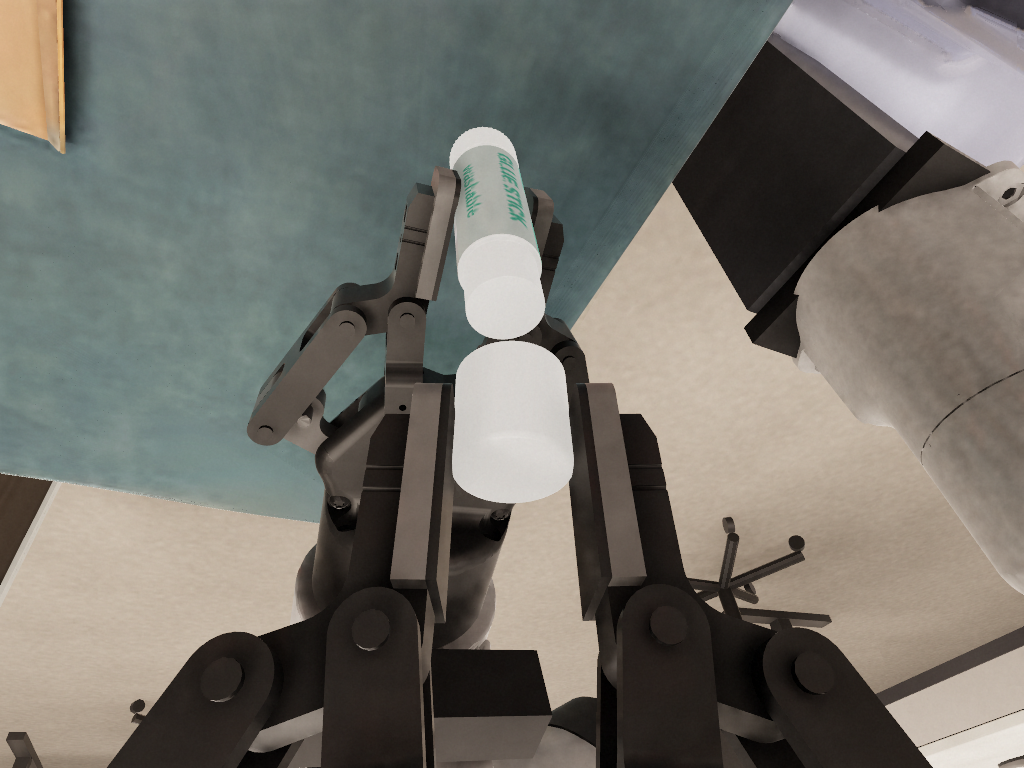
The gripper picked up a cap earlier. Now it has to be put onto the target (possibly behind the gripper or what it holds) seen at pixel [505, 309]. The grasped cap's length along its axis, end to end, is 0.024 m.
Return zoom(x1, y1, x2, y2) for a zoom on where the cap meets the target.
zoom(380, 260, 710, 590)
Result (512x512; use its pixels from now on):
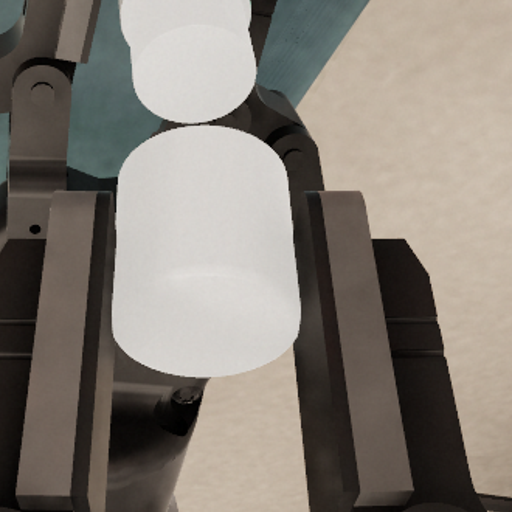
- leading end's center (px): (202, 185)
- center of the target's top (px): (195, 77)
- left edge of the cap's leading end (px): (119, 192)
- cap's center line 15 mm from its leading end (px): (204, 271)
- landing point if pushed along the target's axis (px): (184, 59)
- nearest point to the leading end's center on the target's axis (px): (214, 203)
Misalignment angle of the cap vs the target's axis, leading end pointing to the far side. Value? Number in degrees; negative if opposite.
-1
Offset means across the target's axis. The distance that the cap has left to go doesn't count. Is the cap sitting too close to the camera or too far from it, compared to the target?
Too close
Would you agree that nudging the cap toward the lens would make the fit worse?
Yes
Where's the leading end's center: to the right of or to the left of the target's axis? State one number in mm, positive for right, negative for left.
-1.3
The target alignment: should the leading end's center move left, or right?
right
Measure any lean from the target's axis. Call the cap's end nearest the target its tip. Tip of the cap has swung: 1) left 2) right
2
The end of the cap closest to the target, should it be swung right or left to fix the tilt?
It should be swung left.
